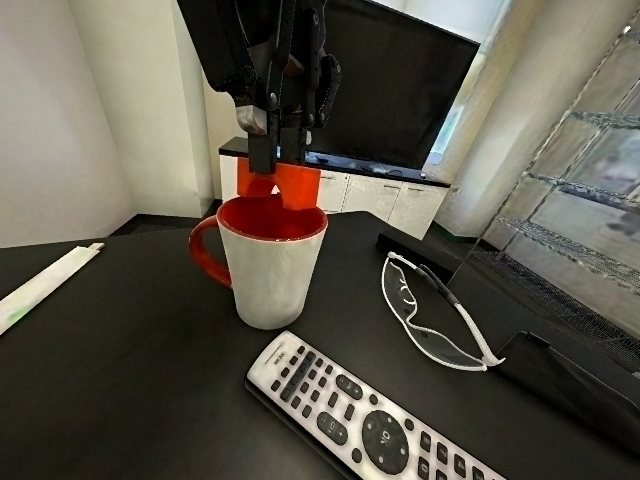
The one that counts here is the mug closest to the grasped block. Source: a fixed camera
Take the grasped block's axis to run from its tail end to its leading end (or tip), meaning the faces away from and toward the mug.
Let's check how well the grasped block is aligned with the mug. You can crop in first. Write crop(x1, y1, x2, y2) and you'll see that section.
crop(170, 100, 360, 290)
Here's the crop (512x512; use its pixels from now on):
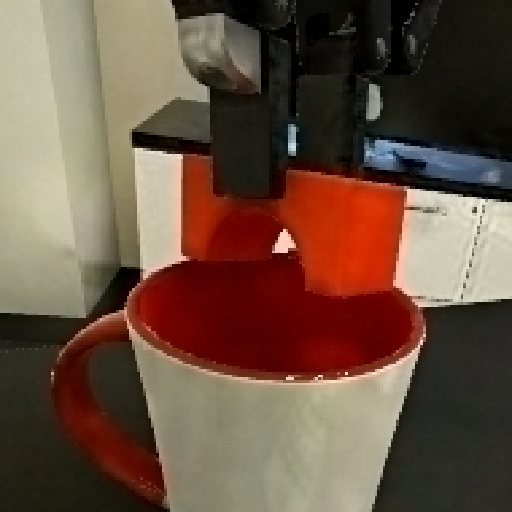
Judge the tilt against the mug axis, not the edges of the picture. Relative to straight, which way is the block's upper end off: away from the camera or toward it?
Its upper end is off away from the camera.
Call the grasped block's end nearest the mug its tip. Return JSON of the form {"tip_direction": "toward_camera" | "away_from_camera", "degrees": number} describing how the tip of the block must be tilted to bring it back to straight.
{"tip_direction": "away_from_camera", "degrees": 12}
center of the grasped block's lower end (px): (286, 273)
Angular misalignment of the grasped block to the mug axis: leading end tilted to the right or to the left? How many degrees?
1° left
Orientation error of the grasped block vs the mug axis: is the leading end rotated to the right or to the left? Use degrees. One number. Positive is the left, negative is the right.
1
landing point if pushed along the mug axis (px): (284, 302)
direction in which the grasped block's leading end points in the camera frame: [-0.14, 0.94, 0.32]
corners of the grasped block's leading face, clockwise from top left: (178, 256), (249, 254), (395, 291), (336, 300)
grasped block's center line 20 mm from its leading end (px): (291, 206)
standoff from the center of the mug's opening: 9.6 mm
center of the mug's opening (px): (285, 301)
